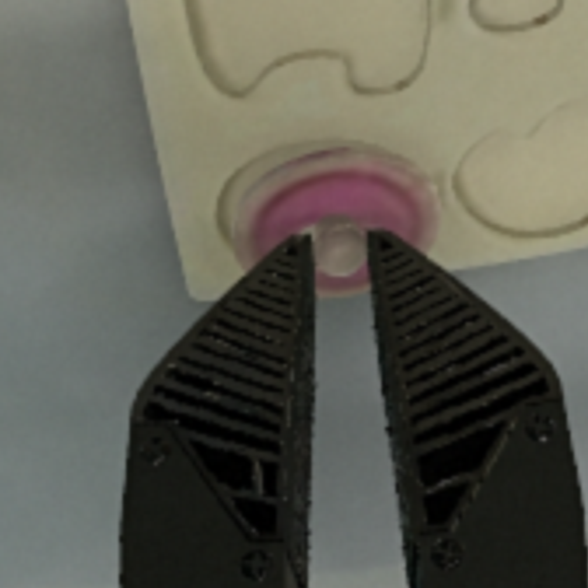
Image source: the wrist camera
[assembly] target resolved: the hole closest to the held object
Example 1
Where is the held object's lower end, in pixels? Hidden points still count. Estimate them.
(336, 225)
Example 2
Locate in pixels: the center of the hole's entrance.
(318, 211)
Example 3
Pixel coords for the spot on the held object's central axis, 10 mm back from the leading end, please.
(344, 255)
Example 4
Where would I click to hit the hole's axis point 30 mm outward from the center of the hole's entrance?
(337, 314)
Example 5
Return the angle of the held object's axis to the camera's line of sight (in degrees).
41°
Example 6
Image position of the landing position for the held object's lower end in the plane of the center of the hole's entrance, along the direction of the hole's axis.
(333, 209)
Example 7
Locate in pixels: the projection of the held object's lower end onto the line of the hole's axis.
(321, 228)
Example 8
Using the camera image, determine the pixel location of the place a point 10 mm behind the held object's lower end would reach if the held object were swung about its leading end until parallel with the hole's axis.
(343, 258)
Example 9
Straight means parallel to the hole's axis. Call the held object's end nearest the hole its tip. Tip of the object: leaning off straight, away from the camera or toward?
Away
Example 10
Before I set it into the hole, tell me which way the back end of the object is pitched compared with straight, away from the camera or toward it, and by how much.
Toward the camera by 3°
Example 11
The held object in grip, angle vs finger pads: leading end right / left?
left
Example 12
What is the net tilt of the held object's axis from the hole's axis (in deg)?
4°
